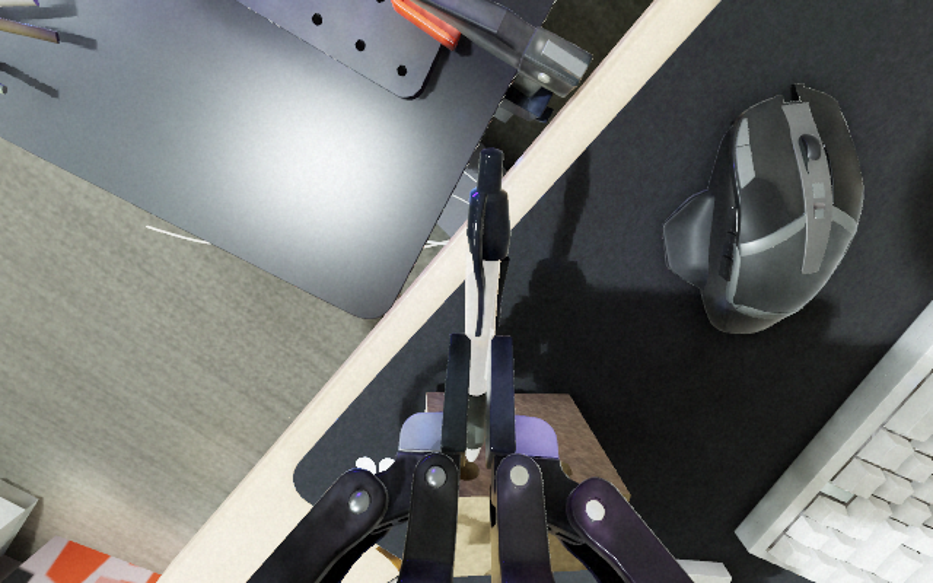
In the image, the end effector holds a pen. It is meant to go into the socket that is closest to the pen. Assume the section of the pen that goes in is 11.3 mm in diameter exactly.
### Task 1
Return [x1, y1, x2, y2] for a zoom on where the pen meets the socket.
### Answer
[380, 360, 530, 510]
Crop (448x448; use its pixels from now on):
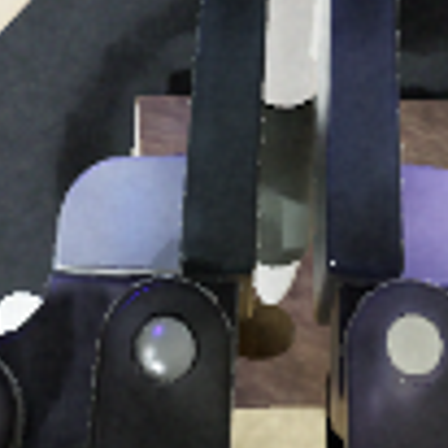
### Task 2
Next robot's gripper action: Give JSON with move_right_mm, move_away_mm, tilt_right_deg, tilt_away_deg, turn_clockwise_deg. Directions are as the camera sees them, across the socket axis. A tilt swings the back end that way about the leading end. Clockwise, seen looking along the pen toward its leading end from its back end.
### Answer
{"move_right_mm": -1.7, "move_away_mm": 0.0, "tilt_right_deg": 1, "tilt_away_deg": 20, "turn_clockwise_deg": 0}
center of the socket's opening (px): (256, 328)
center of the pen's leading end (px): (270, 292)
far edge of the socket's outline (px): (259, 299)
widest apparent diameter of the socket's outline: 79 px
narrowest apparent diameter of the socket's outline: 61 px
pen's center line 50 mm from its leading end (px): (285, 100)
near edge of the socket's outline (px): (252, 359)
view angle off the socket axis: 45.7 degrees
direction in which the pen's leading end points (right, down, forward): [-0.03, 0.78, 0.62]
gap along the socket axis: 7.4 mm
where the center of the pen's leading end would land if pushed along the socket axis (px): (266, 329)
